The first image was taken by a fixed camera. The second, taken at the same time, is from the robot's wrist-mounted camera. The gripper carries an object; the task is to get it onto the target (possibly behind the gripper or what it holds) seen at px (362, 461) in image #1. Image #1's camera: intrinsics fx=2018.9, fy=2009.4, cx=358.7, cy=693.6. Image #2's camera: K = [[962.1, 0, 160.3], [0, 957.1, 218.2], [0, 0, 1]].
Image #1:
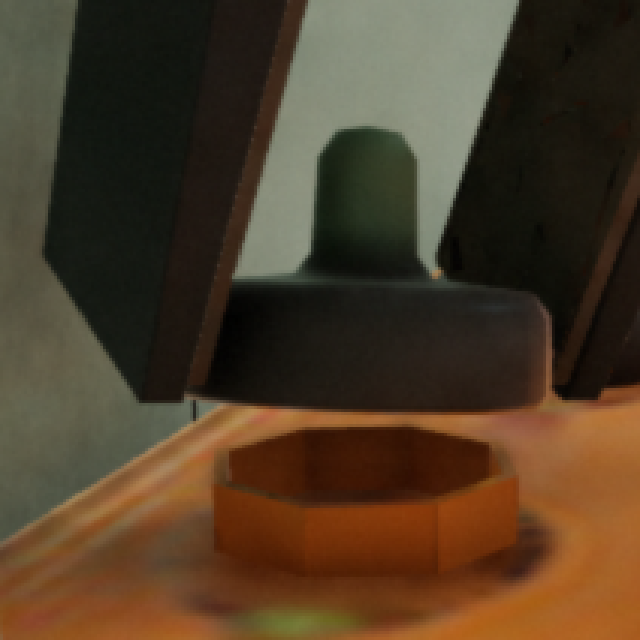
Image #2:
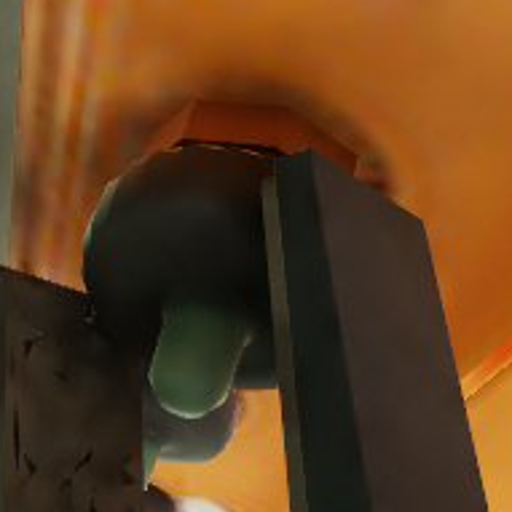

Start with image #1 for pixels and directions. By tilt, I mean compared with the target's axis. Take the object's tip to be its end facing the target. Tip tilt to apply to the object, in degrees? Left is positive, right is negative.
-3°
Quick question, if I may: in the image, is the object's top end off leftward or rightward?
It is off 3° rightward.
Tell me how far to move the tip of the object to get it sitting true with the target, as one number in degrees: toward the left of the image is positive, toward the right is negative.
-3°
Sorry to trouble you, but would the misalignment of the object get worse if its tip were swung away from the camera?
No
